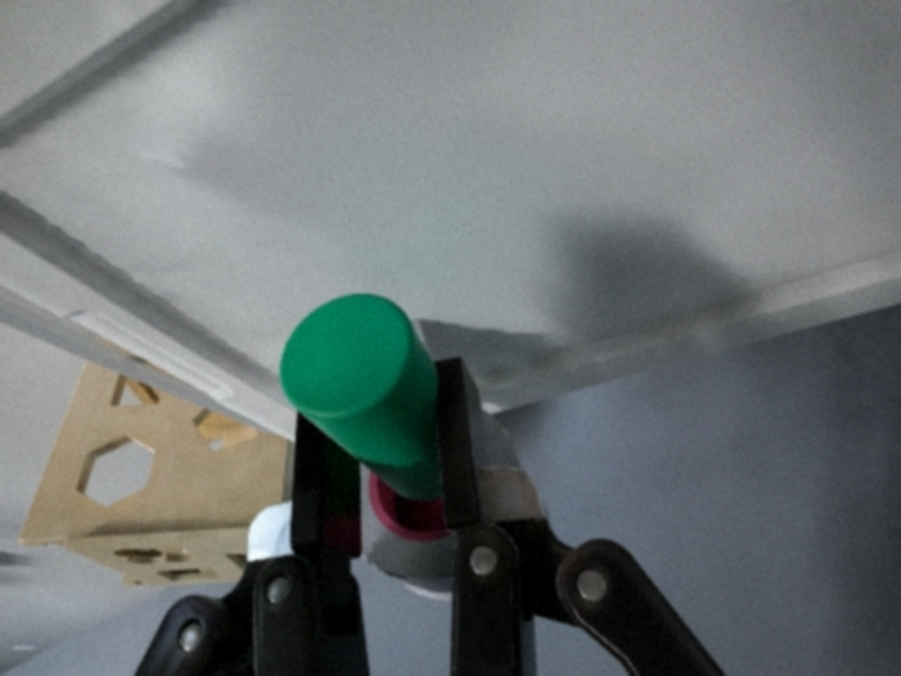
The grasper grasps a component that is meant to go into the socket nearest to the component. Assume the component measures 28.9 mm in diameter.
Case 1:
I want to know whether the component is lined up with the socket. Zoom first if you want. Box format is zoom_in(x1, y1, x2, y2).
zoom_in(260, 290, 560, 590)
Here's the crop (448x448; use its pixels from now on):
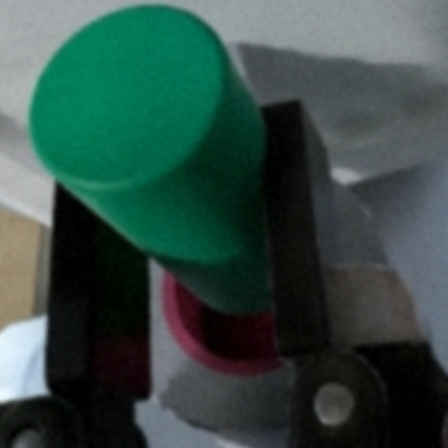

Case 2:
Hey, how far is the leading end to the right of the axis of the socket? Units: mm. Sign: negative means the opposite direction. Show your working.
Leading end at (251, 243), socket at (248, 281)
Gap along the axis ≈ 4.3 mm
Pushed straight in, it lands at (255, 250)
Its miss has a component of 6.6 px to the right
Scale that way ≈ 4.89 px/mm
Offset = 6.6 / 4.89 = 1.3 mm
Final answer: 1.3

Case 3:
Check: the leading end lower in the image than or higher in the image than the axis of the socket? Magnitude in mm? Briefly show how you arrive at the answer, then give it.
Leading end at (251, 243), socket at (248, 281)
Gap along the axis ≈ 4.3 mm
Pushed straight in, it lands at (255, 250)
Its miss has a component of 29.9 px toward the top of the picture
Scale that way ≈ 4.85 px/mm
Offset = 29.9 / 4.85 = 6.2 mm
Final answer: higher, 6.2 mm

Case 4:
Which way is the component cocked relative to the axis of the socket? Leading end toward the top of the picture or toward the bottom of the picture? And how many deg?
up, 2°

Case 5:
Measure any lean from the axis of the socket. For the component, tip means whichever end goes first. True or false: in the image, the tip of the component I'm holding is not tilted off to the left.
True

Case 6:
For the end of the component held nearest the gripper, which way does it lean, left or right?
left

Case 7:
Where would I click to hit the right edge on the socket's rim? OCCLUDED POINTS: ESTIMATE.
(324, 276)

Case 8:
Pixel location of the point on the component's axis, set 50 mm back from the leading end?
(156, 128)

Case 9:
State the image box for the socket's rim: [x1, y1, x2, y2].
[175, 209, 324, 360]

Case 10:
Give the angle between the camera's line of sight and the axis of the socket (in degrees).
23°

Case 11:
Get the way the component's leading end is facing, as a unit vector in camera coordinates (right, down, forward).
[0.24, 0.51, 0.82]

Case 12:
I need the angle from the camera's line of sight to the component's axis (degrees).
25°
